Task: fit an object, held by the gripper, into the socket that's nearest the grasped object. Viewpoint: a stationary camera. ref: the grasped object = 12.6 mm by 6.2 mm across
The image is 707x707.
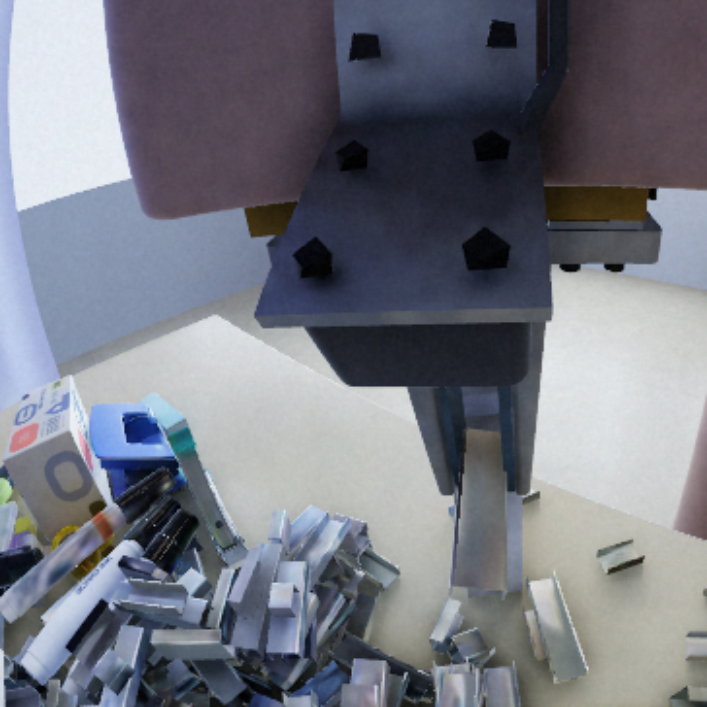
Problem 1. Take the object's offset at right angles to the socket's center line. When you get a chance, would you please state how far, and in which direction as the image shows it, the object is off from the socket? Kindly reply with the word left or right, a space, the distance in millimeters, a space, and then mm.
left 2.7 mm
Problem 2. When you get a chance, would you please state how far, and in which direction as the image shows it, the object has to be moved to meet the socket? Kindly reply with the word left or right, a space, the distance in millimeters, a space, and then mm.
right 2.7 mm
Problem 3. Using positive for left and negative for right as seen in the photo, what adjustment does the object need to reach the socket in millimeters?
-2.7 mm
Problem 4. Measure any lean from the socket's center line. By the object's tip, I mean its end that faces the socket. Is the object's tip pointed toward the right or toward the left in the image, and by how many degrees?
Toward the right, 12°
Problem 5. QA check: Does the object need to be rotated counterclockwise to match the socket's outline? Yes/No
Yes
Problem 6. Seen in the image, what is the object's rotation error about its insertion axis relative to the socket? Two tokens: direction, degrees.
clockwise 10
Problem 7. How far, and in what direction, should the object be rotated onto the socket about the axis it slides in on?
10 degrees counterclockwise
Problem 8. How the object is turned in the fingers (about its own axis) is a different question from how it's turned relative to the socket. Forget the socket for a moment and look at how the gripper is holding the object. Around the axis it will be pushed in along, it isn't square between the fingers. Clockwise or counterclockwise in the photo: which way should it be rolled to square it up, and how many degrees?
counterclockwise, 12 degrees
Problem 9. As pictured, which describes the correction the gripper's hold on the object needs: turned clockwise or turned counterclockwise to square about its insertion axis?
It needs to be turned counterclockwise.
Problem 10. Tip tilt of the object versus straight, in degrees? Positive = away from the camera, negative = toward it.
-9°
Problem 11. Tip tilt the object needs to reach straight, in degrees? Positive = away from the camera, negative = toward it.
+9°
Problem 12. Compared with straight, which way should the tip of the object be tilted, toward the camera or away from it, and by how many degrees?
Away from the camera, 9°
